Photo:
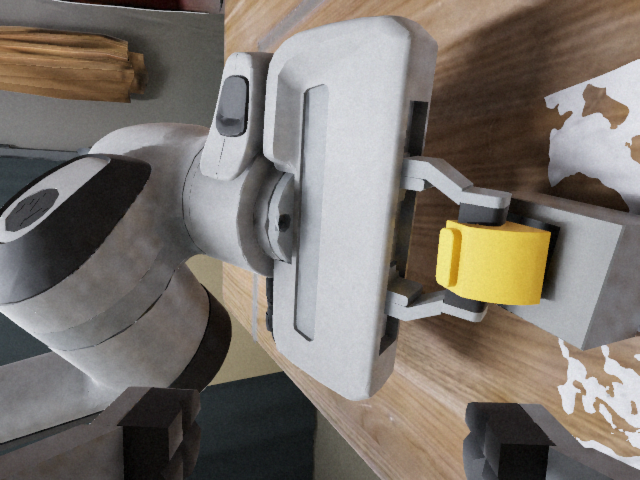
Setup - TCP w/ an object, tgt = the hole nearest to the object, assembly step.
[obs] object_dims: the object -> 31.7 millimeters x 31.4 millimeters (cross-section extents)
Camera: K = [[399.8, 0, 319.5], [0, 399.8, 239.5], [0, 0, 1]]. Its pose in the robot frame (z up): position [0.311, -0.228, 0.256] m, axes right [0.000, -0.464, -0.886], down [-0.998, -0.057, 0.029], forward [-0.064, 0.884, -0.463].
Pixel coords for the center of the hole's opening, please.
(517, 251)
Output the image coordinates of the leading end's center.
(518, 258)
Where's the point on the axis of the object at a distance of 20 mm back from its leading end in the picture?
(480, 261)
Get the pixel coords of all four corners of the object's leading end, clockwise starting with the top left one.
(498, 218), (551, 231), (540, 304), (490, 281)
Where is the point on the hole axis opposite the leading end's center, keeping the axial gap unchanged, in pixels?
(511, 251)
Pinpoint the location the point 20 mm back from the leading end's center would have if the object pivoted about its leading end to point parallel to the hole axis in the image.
(487, 261)
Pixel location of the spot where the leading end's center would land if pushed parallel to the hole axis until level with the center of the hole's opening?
(523, 258)
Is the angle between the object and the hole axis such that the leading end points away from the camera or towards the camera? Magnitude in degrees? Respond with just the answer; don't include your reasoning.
12° towards
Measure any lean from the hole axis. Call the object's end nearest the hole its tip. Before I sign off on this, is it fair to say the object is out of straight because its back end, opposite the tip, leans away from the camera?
Yes
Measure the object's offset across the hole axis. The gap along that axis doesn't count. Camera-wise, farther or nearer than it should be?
Nearer
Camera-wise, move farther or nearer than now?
Farther
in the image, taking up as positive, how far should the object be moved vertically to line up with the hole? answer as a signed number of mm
+3.4 mm
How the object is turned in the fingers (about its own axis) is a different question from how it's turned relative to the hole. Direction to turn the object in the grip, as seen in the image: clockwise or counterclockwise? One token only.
clockwise
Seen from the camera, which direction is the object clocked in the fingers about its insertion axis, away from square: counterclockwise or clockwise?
counterclockwise
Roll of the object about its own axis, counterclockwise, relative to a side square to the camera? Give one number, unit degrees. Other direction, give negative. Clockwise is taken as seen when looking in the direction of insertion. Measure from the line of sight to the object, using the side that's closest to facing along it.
-18
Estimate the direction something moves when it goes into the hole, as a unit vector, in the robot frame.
[0.00, 0.00, -1.00]
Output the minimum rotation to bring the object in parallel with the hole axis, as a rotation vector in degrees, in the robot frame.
[12, 1, 0]
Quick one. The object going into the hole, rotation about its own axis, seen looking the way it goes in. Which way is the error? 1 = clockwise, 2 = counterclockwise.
2
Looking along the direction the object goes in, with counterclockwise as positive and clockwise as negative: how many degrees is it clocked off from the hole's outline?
5°
